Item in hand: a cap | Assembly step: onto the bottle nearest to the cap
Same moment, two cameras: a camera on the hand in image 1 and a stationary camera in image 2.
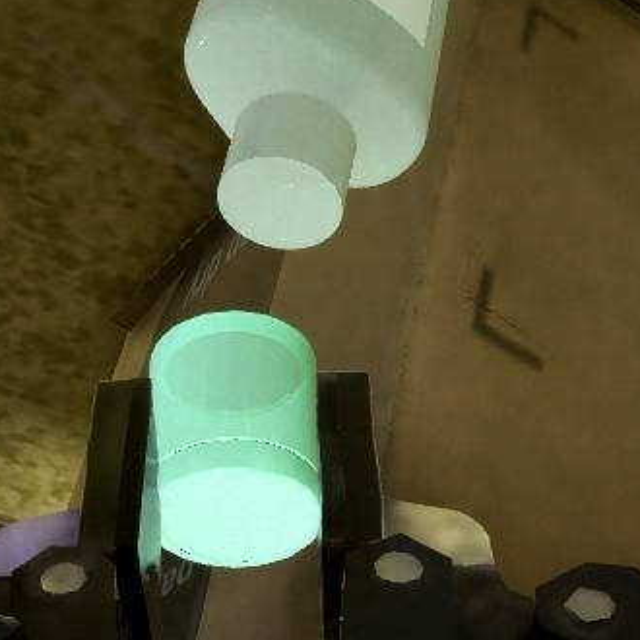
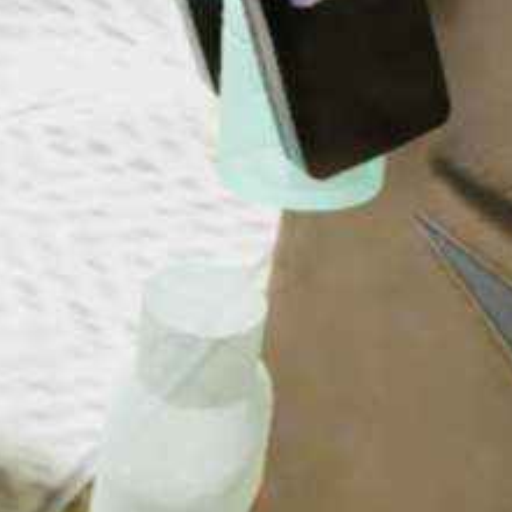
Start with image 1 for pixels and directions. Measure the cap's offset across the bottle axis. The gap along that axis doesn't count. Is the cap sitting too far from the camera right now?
Yes

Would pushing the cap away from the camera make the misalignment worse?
Yes

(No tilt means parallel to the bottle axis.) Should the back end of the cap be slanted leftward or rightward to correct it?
It should be slanted leftward.

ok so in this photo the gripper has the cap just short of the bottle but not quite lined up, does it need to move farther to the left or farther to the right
farther to the right

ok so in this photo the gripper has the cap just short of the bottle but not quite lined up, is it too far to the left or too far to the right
too far to the left

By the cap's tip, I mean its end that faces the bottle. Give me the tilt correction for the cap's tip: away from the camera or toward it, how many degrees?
Toward the camera, 2°

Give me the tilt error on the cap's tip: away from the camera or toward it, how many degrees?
Away from the camera, 2°

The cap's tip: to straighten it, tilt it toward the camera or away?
Toward, by 2°.
